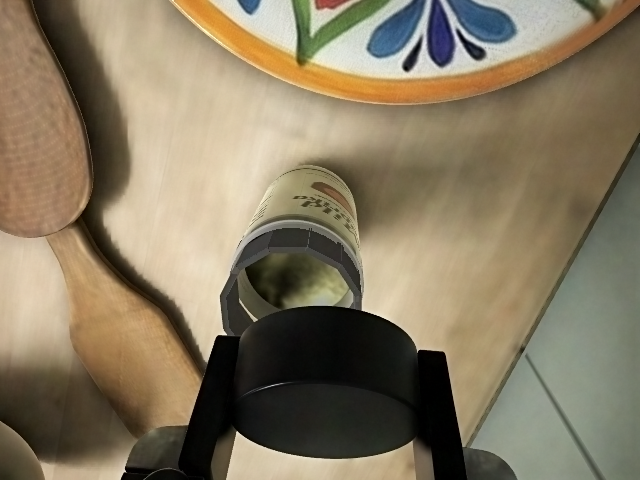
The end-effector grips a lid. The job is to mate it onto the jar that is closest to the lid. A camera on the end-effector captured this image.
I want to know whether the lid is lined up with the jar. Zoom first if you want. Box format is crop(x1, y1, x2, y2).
crop(70, 130, 420, 480)
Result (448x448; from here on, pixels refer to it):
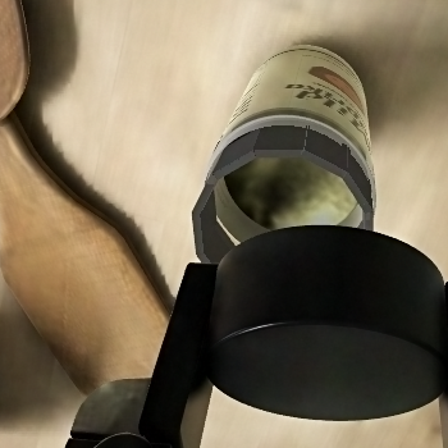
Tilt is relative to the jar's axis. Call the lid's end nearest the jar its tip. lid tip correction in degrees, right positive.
2
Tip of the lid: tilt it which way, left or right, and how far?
2° to the right
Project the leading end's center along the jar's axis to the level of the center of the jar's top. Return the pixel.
(331, 253)
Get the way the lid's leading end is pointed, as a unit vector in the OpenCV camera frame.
[0.04, -0.74, 0.67]
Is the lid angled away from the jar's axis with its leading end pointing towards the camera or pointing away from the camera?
Towards
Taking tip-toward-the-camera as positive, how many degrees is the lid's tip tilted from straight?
27 degrees
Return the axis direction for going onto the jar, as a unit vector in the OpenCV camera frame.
[0.04, -0.35, 0.94]
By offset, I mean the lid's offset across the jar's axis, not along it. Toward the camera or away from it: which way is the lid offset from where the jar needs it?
Away
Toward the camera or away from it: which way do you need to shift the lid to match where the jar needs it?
Toward
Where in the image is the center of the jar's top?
(282, 233)
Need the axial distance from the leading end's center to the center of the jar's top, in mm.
15.1
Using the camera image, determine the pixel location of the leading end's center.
(329, 288)
